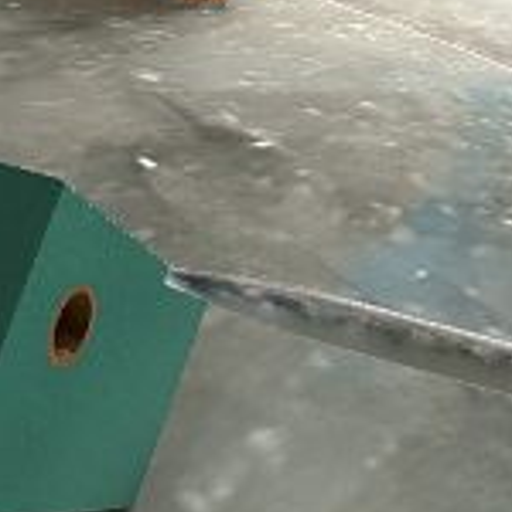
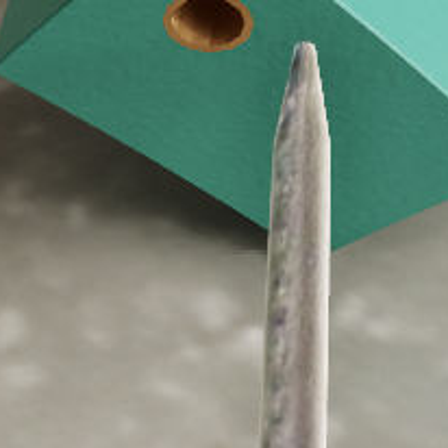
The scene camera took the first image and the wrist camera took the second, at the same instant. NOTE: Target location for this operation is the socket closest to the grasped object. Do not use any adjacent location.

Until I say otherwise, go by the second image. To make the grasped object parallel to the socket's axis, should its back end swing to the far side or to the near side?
Far side

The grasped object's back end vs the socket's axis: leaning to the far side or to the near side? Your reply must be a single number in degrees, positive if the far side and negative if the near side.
-2

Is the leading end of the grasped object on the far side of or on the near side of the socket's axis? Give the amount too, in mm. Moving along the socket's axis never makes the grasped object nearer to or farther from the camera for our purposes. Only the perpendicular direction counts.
Near side, 2.9 mm

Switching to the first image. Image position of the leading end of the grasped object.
(169, 276)

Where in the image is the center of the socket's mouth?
(72, 326)

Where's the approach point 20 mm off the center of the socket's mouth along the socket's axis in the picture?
(252, 389)

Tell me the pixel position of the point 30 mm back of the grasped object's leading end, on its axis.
(444, 350)

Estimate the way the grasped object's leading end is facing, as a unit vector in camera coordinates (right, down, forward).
[-0.92, -0.25, 0.31]

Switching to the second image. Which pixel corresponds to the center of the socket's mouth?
(208, 22)

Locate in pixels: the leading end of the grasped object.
(305, 48)

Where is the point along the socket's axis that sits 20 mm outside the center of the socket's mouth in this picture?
(189, 158)

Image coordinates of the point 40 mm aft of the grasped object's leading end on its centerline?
(295, 374)

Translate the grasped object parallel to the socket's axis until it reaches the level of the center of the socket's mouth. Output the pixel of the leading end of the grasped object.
(307, 10)

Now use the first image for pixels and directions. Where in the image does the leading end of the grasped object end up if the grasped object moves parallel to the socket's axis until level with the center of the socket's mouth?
(121, 260)

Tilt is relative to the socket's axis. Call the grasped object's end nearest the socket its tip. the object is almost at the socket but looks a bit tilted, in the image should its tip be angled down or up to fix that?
its tip should be angled up.

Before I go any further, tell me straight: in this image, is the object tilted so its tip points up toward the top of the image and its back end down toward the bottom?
No
